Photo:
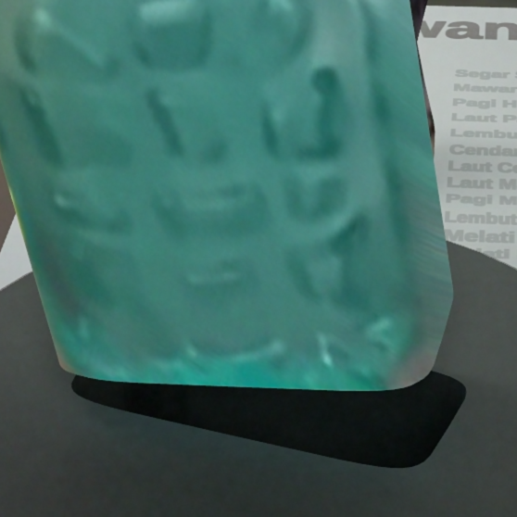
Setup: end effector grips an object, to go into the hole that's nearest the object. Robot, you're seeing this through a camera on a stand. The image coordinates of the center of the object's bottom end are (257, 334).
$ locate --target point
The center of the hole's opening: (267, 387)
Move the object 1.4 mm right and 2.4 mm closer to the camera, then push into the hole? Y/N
No. That move goes the wrong way. Tilt the object's upper end 8.5° right and 6.1° farther from the camera, pivoting on its lower end. Twist it 7.8° clockwise, as seen from its upper end. Move the object 1.4 mm right and 2.4 mm farther from the camera. Then push it straight in.

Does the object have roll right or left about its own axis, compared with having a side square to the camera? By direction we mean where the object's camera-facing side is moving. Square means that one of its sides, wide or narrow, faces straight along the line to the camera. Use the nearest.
Left
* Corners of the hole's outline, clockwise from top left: (135, 307), (477, 379), (417, 477), (57, 395)
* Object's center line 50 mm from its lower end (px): (197, 64)
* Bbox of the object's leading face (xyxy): [52, 275, 460, 400]
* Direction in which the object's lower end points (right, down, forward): [0.17, 0.79, 0.59]
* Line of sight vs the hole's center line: 56.3°
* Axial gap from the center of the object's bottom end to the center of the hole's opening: 11.5 mm
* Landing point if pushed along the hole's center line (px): (259, 396)
